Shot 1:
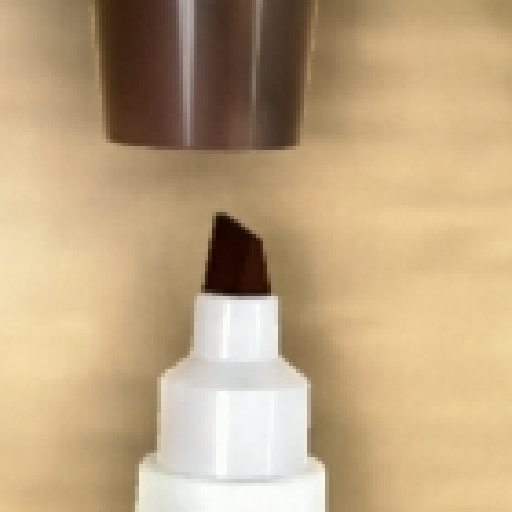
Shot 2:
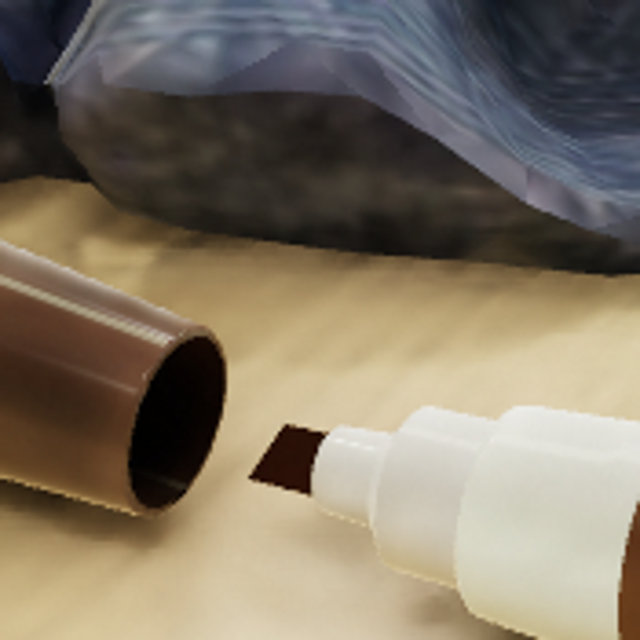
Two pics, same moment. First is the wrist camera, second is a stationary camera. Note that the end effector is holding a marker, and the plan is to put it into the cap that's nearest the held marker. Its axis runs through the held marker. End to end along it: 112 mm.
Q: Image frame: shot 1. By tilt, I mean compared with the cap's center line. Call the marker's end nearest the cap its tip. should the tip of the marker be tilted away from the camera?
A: no
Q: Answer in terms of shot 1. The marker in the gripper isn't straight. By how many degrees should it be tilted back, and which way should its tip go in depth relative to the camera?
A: 6°, tip toward the camera
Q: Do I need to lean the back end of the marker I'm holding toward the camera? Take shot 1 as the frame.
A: No.
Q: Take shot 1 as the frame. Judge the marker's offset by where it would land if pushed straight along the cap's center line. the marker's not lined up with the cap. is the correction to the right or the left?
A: to the left
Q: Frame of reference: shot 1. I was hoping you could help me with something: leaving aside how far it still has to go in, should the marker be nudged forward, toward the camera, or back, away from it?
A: forward
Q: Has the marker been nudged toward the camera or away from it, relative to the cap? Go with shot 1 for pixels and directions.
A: Away from it
